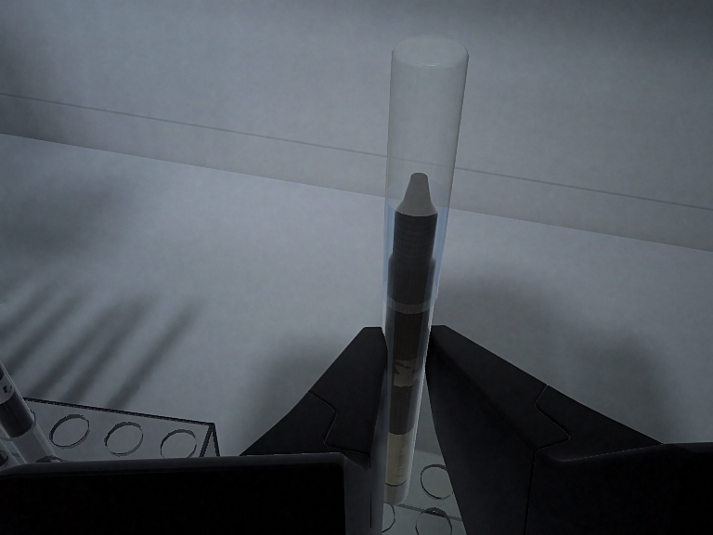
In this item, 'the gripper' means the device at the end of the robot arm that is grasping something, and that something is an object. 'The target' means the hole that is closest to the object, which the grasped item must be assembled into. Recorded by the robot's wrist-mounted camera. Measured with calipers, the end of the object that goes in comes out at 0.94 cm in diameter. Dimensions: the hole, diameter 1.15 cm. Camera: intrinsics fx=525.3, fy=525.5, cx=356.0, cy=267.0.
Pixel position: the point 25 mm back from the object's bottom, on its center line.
[395, 450]
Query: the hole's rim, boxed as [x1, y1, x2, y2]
[359, 494, 394, 531]
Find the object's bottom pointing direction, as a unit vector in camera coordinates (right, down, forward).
[0.01, 0.72, 0.70]
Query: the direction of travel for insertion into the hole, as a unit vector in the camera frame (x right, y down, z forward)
[-0.08, 0.73, 0.68]
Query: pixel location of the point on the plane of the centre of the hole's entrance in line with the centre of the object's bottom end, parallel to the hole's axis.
[385, 514]
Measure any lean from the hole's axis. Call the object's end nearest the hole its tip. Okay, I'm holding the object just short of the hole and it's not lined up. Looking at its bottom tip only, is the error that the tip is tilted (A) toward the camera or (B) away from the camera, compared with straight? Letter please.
B
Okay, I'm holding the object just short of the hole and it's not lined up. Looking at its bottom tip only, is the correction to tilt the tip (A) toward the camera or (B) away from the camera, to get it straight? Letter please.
A
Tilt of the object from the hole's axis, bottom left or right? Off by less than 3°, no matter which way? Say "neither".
right
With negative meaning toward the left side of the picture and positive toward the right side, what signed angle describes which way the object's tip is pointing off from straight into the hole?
+5°
